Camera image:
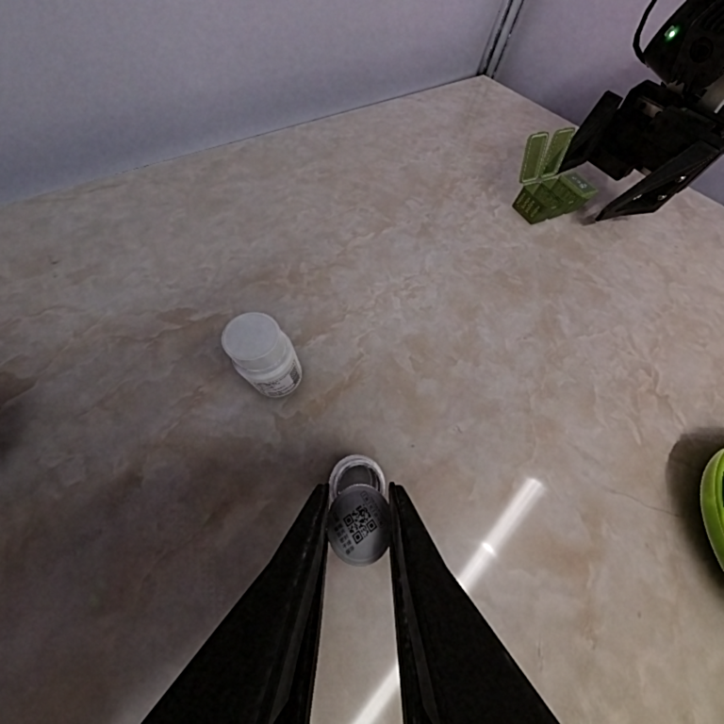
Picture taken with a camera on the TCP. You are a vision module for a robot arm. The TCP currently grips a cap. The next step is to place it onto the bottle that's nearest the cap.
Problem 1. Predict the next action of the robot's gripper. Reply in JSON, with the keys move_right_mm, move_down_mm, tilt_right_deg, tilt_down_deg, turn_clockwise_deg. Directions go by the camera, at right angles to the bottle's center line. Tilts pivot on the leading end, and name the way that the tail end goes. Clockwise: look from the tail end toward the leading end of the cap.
{"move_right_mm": 0.3, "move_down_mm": -11.1, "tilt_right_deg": 6, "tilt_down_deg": 6, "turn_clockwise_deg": 0}
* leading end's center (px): (360, 519)
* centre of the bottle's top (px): (360, 488)
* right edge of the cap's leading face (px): (391, 519)
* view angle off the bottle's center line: 7°
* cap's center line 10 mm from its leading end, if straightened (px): (362, 526)
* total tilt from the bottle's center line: 8°
